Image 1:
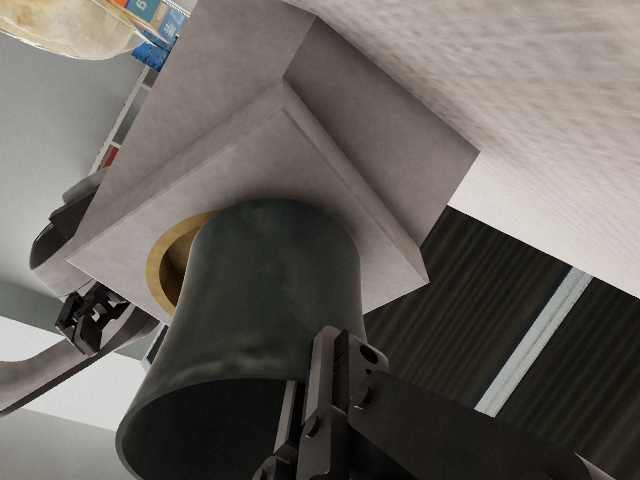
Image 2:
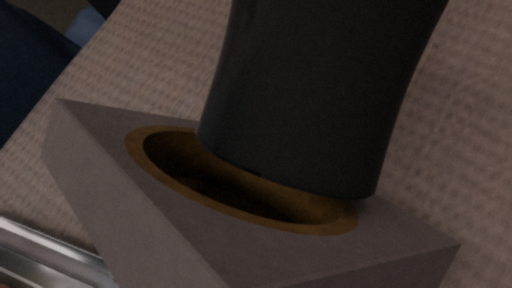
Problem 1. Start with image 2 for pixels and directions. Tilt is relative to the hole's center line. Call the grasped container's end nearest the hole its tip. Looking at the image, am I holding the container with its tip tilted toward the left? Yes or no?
No
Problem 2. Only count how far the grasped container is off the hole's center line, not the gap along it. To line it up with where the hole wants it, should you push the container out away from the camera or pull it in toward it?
Pull in
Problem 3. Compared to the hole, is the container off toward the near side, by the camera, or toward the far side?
Toward the far side, 18.8 mm.
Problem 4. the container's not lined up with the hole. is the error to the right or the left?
to the right
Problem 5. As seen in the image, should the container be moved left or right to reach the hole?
Left
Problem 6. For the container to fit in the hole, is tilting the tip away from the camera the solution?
Yes
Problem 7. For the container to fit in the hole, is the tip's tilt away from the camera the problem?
No
